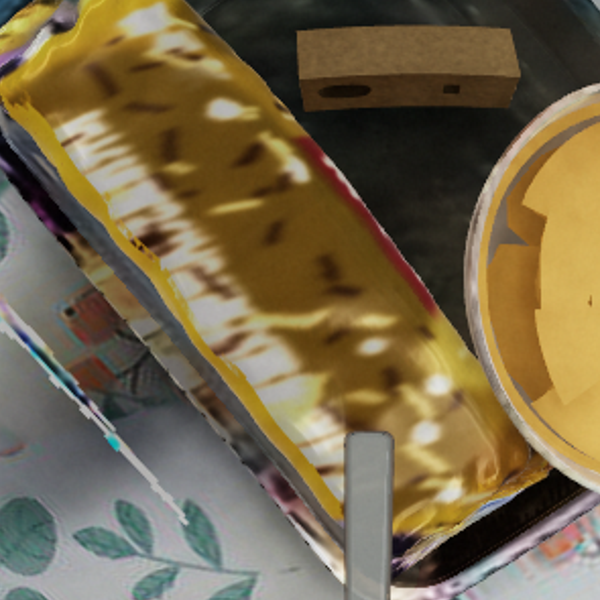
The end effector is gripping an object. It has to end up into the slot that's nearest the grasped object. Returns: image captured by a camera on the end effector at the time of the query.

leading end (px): [369, 430]
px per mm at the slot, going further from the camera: 1.9
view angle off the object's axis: 84 degrees
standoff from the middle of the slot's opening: 100.6 mm
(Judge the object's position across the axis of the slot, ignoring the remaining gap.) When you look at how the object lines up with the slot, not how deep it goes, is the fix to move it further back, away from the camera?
Yes
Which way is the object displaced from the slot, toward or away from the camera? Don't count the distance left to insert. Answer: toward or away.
toward
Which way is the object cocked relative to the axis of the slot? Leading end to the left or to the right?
right
